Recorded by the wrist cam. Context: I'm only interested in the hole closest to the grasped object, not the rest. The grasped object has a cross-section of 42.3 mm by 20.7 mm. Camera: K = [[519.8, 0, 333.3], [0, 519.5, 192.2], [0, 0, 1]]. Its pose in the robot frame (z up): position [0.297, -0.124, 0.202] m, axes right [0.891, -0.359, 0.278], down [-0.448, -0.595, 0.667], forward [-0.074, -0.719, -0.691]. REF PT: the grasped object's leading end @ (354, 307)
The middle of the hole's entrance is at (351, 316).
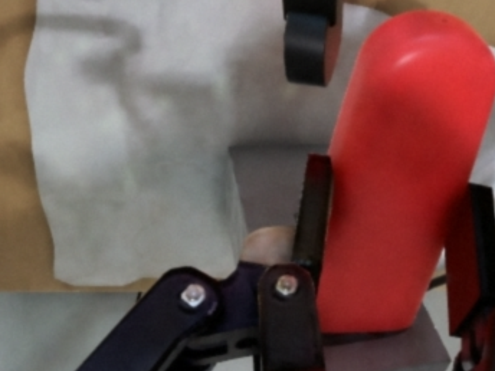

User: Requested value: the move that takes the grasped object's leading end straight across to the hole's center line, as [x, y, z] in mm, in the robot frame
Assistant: [0.1, 0.0, 0.2]
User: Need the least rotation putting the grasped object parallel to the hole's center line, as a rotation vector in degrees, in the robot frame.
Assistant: [1, -1, 0]
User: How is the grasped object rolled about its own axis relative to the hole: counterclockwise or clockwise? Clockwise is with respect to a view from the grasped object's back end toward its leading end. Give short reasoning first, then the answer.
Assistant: Across its leading end, its midline runs from (294, 309) to (410, 306)
Matched to the hole, that would run from (296, 316) to (407, 300)
So it's rolled about 8° clockwise
So: clockwise
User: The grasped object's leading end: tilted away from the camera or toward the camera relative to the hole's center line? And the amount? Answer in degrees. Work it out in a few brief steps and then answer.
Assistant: Leading end at (354, 307)
50 mm back along its center line: (386, 202)
If it were straight, that would be at (388, 205)
The difference has a component of 1.6 px away from the camera
At about 2.19 px/mm, that's 1.6 / 2.19 = 0.7 mm
Its back end leans asin(0.7 / 50) = 1° that way, so its leading end points toward the camera
So: 1° toward
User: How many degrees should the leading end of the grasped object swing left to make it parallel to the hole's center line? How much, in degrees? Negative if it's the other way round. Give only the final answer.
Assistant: 1
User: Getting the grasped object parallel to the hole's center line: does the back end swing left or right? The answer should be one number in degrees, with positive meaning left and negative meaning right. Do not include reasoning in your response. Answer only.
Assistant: -1
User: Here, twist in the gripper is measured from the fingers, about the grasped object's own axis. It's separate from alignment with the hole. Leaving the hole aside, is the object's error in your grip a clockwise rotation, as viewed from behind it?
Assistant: No
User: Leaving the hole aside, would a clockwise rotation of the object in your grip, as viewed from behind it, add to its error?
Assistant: No
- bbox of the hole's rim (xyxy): [291, 288, 409, 347]
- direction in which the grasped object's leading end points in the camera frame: [-0.16, 0.76, 0.63]
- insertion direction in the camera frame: [-0.18, 0.74, 0.65]
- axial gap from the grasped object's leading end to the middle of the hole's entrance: 4.8 mm
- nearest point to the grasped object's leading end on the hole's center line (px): (354, 308)
